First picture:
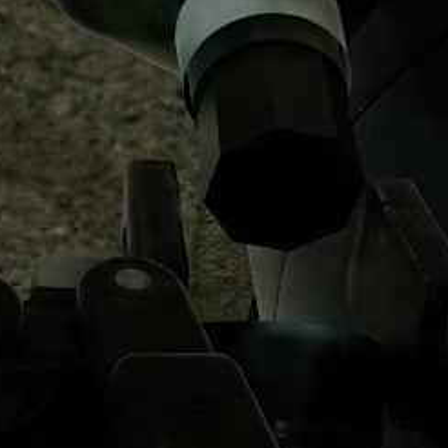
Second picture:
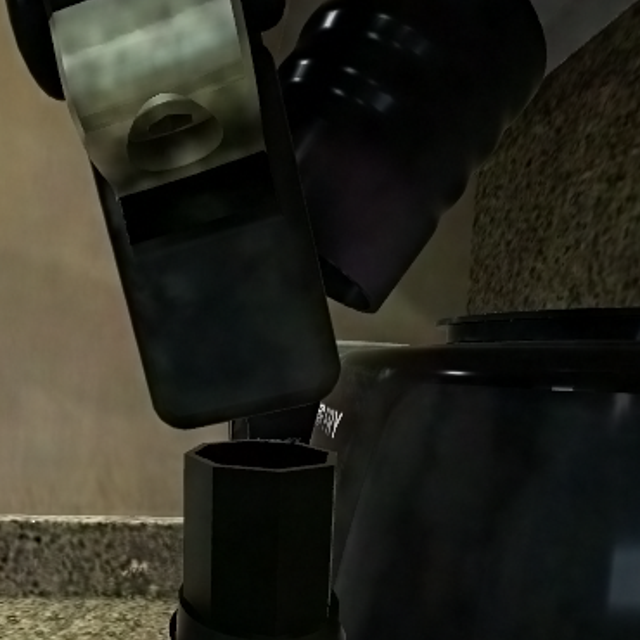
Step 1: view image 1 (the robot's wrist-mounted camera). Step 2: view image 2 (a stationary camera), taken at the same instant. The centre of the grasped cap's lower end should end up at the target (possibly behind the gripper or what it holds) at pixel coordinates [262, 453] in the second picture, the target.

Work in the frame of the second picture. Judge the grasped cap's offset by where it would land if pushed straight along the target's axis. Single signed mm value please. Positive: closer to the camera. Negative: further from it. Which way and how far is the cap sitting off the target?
5
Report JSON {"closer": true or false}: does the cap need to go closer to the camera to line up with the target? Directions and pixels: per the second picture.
{"closer": false}
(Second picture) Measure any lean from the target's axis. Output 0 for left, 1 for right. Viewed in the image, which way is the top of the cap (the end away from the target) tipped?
1
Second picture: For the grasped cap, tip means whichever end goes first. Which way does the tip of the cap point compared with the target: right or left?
Left
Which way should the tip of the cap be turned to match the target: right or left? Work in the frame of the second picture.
Right
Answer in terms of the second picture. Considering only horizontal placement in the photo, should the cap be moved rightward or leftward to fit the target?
It should be moved leftward.
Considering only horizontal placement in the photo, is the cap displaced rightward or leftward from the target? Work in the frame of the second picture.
It's displaced rightward.
